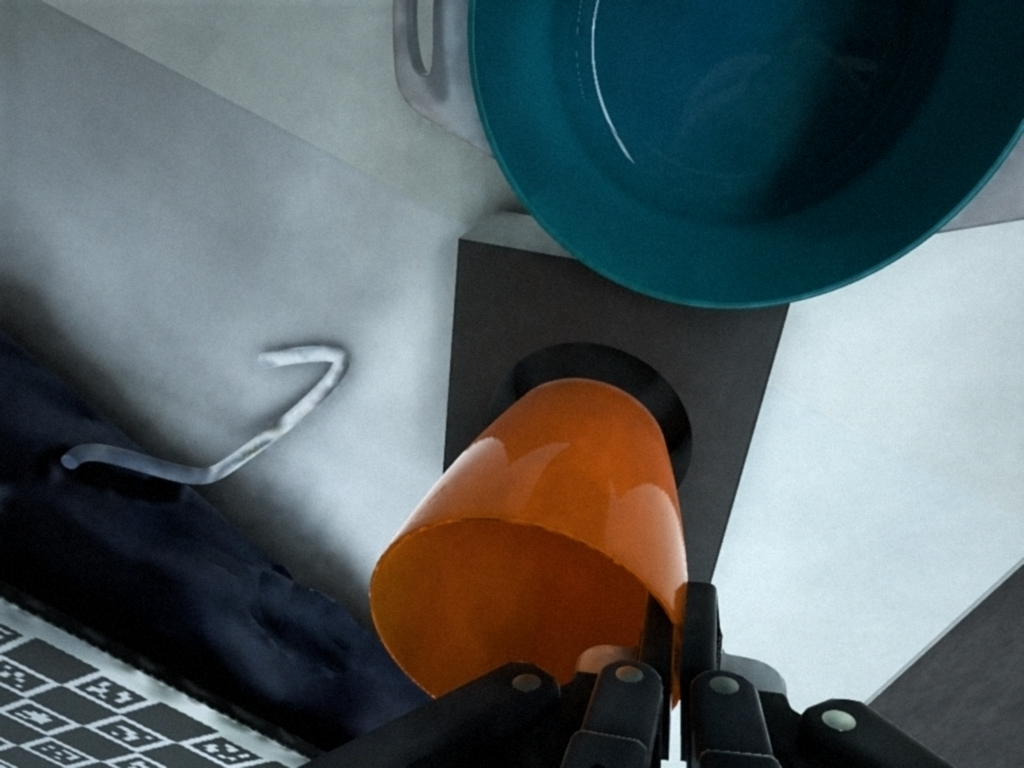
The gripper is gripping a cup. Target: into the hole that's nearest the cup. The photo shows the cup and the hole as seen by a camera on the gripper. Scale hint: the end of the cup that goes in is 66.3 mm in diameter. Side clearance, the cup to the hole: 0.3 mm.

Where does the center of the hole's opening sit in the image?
(586,438)
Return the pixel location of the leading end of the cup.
(585,445)
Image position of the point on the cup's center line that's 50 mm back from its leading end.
(548,556)
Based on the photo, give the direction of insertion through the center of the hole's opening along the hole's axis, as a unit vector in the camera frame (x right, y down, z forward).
[0.27, -0.42, 0.87]
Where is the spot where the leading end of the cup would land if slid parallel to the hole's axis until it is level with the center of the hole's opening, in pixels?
(587,439)
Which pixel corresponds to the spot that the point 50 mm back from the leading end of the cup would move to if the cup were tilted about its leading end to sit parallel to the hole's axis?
(550,538)
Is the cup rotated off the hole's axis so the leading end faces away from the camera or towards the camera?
Towards
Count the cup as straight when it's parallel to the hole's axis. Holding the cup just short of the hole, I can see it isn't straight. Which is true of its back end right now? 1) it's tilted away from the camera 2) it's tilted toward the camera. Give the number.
1
